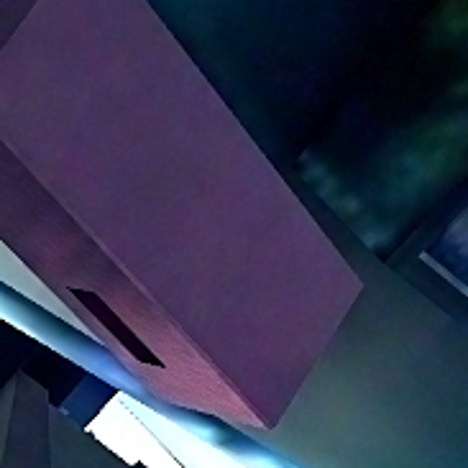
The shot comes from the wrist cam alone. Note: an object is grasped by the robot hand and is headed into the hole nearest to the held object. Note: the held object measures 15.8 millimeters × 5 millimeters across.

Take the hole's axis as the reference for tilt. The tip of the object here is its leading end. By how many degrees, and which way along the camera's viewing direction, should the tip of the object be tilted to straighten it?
4.3° away from the camera
